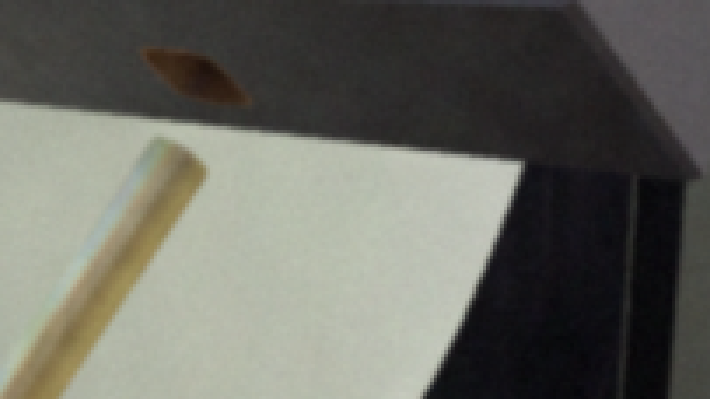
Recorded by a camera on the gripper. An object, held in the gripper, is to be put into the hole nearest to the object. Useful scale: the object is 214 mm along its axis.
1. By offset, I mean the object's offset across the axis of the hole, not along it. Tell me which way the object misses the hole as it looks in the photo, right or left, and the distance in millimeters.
Right, 2 millimeters
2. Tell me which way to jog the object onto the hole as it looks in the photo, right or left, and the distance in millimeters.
Left, 2 millimeters
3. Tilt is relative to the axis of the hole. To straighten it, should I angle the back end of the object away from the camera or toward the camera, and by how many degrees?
Toward the camera, 5 degrees
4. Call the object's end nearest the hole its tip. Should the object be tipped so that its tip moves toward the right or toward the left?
Its tip should move toward the left.
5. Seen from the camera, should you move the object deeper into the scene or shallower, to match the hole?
Shallower
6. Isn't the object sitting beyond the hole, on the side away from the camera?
Yes
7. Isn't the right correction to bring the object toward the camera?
Yes
